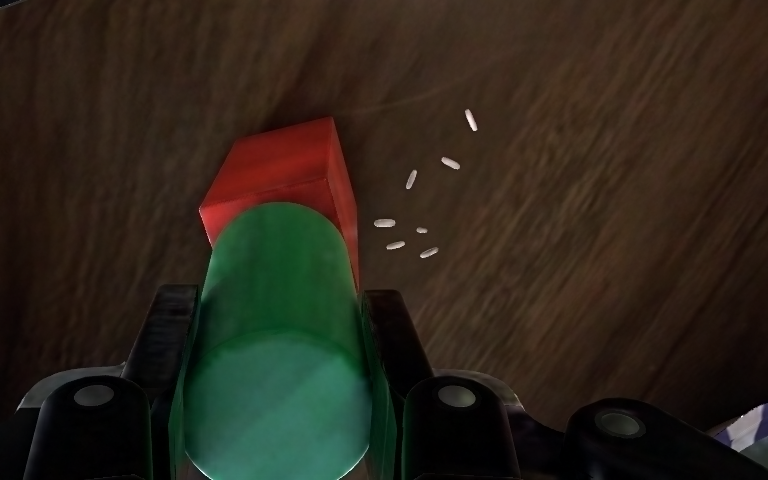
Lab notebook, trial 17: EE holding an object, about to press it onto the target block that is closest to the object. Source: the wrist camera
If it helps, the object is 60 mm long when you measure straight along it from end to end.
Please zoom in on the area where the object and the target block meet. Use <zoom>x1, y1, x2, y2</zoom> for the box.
<zoom>110, 100, 490, 480</zoom>
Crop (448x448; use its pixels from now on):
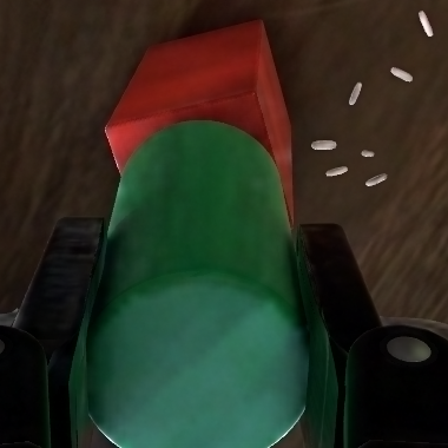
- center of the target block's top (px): (201, 180)
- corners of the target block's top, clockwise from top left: (102, 127), (256, 90), (295, 230), (149, 264)
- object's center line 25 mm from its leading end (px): (200, 255)
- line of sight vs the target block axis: 23 degrees
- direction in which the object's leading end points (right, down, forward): [-0.12, -0.36, 0.93]
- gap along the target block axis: 5.8 mm
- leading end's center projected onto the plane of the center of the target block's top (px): (203, 181)
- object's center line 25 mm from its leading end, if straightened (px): (188, 255)

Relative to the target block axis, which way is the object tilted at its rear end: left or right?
right
